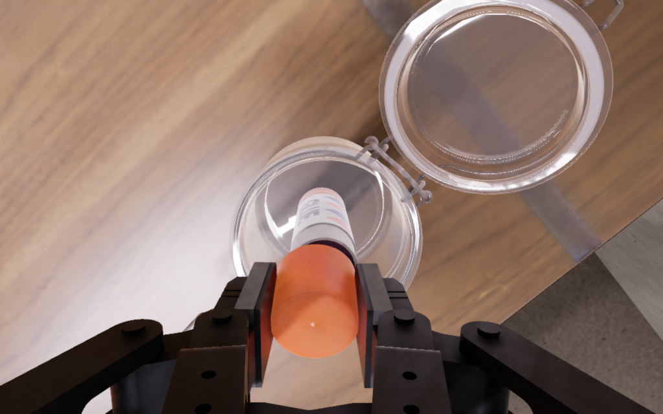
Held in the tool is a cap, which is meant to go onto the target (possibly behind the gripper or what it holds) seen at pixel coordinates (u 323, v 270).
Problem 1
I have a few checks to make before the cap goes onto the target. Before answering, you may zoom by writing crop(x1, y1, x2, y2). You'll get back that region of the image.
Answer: crop(260, 200, 400, 340)
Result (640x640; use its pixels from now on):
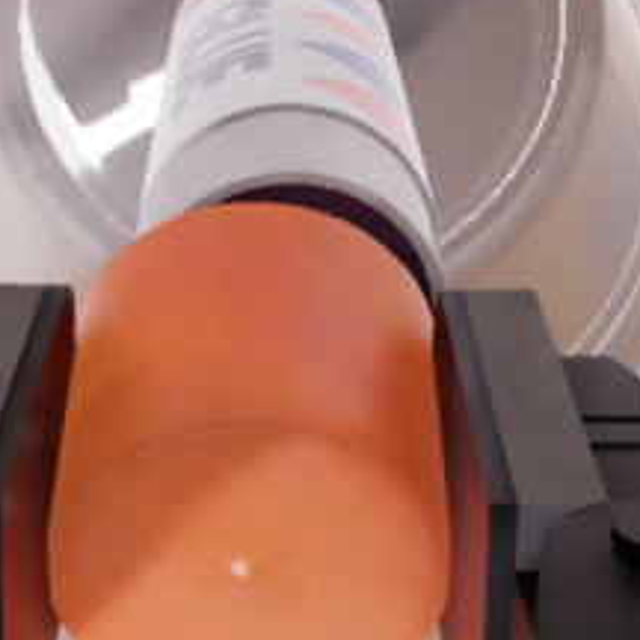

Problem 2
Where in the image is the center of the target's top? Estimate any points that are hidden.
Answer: (290, 324)

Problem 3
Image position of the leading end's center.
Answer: (255, 354)

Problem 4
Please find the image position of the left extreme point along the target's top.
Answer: (130, 327)

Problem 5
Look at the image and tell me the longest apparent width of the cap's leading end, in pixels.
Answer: 362 px

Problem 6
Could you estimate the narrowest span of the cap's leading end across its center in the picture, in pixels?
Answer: 293 px

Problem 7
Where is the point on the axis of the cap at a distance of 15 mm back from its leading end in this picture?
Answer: (251, 483)

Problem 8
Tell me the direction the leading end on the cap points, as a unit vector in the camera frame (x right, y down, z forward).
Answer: [-0.01, -0.46, 0.89]

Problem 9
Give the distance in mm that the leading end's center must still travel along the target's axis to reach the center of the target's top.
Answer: 8 mm

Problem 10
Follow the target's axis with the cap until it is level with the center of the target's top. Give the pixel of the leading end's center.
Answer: (255, 318)

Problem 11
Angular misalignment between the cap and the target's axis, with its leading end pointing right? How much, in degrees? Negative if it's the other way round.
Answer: 1

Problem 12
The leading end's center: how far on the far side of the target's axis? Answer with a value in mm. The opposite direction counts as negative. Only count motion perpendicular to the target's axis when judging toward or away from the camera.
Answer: -1

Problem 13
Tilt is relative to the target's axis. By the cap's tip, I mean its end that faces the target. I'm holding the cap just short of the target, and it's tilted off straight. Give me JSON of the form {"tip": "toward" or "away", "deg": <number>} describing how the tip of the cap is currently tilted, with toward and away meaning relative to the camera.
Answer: {"tip": "toward", "deg": 15}

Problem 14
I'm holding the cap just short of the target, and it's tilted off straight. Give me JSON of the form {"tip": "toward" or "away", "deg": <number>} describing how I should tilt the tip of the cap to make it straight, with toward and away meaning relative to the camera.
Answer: {"tip": "away", "deg": 15}
